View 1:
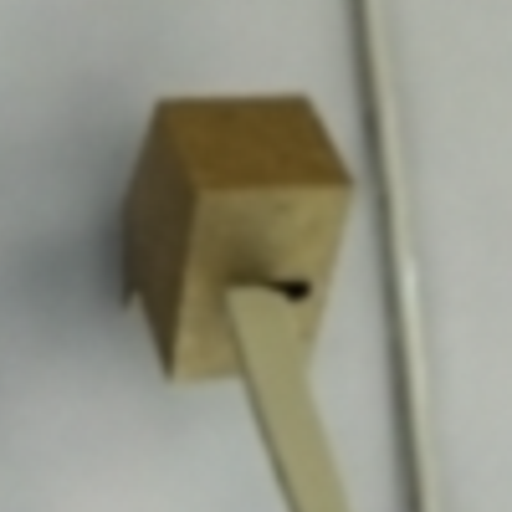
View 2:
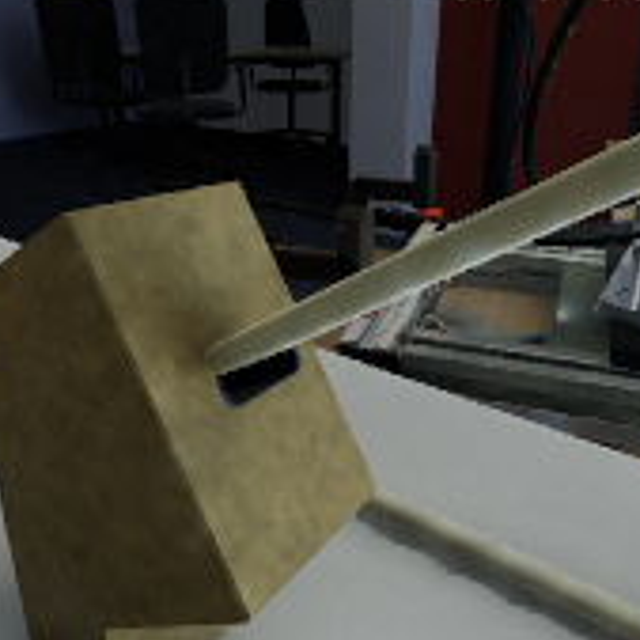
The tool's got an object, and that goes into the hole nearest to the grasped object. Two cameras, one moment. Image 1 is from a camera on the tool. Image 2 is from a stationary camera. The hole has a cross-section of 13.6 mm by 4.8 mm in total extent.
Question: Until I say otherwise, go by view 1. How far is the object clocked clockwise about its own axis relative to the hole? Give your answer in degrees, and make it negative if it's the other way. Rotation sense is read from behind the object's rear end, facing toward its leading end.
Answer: 5
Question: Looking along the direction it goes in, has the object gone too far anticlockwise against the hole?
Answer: No
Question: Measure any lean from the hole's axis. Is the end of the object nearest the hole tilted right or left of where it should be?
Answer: right
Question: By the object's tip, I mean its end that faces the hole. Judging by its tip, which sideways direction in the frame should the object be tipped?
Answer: Left
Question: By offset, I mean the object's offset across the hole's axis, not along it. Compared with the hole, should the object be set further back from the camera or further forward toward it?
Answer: Further back
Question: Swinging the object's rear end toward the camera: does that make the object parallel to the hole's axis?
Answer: no
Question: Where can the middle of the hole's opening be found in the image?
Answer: x=271, y=292
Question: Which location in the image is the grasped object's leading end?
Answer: x=250, y=289
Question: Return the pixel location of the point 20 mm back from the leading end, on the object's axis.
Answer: x=269, y=364
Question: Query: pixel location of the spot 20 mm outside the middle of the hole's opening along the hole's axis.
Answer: x=303, y=368
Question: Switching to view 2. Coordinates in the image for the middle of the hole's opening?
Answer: x=261, y=369
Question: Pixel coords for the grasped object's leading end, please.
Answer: x=235, y=354
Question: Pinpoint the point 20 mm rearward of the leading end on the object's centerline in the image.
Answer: x=352, y=299
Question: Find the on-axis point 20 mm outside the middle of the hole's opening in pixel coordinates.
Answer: x=387, y=320
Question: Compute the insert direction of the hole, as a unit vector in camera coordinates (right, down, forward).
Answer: [-0.73, 0.34, 0.60]
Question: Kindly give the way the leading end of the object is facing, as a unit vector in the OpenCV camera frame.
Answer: [-0.65, 0.34, 0.68]
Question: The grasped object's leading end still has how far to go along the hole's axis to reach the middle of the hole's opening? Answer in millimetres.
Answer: 2.1 mm
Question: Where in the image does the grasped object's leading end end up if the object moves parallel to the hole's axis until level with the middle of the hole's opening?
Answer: x=224, y=359
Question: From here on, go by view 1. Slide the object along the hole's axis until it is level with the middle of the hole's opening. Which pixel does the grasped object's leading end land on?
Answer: x=247, y=281
